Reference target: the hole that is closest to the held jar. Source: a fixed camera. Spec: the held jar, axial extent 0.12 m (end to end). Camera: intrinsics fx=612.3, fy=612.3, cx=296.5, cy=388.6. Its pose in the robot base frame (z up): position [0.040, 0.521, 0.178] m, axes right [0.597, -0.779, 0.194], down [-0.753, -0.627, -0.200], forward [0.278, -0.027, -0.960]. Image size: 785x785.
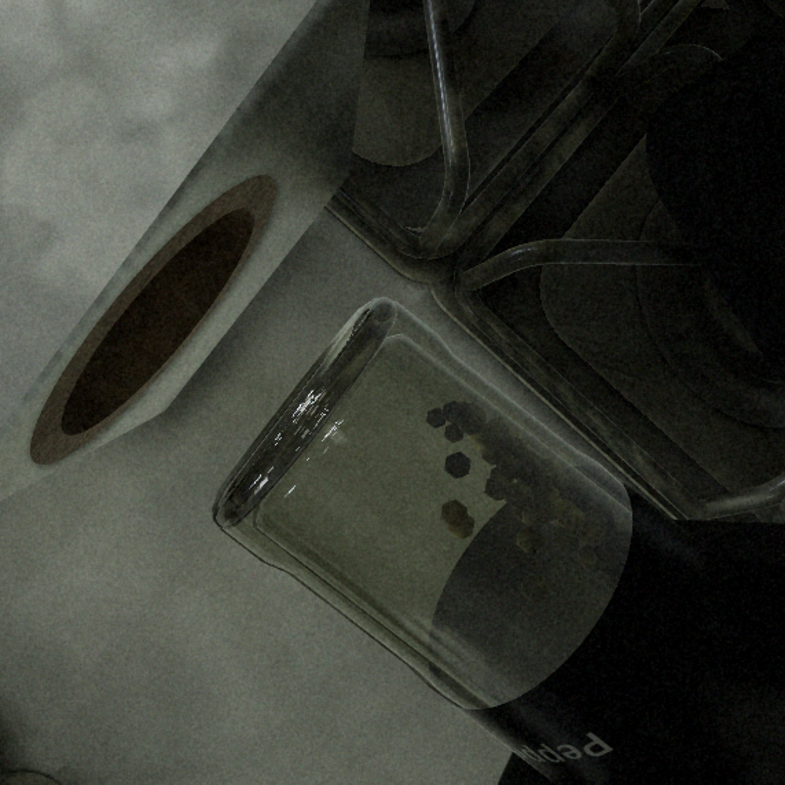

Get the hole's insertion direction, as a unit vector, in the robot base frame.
[0.00, 1.00, 0.00]
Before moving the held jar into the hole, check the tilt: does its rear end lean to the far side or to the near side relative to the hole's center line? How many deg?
0°
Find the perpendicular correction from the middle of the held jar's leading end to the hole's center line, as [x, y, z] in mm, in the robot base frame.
[-1.1, 0.0, -8.4]
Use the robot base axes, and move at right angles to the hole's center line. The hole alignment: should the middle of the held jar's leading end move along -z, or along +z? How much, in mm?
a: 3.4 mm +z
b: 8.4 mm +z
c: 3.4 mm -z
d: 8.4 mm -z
d
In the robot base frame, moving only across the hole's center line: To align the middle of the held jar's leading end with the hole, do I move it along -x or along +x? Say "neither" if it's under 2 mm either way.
neither
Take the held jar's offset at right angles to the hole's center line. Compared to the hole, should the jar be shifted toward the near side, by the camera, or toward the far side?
Toward the far side, 7.9 mm.
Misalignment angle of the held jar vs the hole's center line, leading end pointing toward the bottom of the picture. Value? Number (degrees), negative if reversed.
+1
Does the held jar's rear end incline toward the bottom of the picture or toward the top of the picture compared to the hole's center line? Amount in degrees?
1° up
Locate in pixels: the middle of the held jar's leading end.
(288, 398)
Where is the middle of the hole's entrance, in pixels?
(165, 324)
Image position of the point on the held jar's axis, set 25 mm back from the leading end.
(417, 498)
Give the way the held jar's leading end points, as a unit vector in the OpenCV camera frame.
[-0.79, -0.61, -0.02]
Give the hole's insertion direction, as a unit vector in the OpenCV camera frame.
[-0.78, -0.63, -0.03]
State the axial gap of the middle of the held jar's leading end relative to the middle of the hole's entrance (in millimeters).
23.3
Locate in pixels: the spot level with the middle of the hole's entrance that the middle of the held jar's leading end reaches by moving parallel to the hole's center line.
(169, 302)
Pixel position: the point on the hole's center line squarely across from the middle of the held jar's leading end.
(275, 412)
